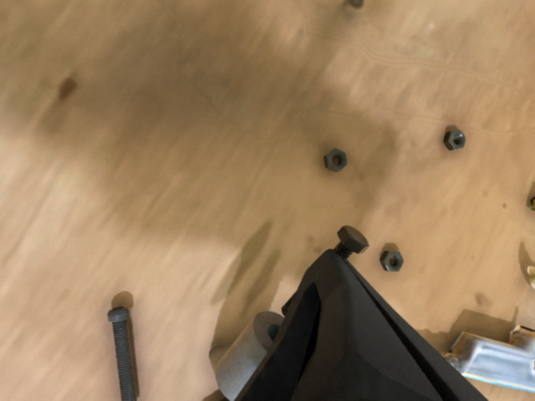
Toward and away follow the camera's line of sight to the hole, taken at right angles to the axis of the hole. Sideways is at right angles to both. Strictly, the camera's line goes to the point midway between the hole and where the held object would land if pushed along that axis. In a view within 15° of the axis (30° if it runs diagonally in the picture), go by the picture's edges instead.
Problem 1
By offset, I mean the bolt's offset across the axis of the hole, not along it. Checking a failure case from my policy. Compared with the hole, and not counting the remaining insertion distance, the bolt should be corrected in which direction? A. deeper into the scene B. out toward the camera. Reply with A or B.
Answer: B
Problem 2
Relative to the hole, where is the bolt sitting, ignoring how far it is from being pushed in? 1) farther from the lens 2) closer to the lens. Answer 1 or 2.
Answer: 1
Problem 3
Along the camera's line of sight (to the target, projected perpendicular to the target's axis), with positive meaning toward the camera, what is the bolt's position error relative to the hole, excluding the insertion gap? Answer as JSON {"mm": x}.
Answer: {"mm": -6.3}
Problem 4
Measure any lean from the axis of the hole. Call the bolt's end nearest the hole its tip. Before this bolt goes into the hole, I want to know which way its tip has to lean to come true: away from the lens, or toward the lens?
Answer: Away from the lens
